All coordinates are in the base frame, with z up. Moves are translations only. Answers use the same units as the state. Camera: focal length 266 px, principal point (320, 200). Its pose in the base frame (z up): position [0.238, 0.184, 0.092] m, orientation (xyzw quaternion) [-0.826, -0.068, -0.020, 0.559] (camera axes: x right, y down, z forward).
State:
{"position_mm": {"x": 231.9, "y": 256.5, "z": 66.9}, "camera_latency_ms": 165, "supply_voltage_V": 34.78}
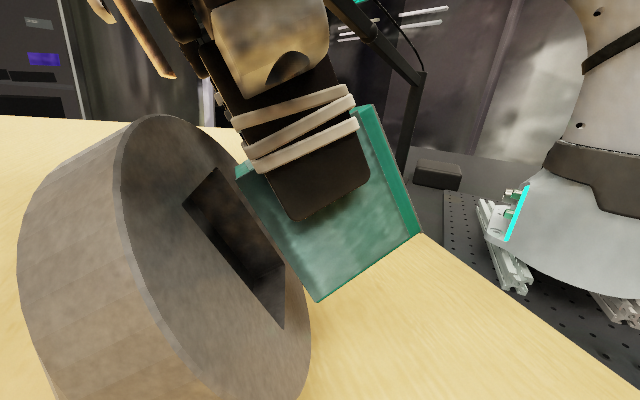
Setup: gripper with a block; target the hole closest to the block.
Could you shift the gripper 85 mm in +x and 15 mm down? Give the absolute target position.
{"x": 316.9, "y": 256.5, "z": 51.9}
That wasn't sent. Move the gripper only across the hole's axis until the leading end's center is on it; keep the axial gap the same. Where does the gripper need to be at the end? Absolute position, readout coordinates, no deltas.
{"x": 231.8, "y": 256.7, "z": 67.0}
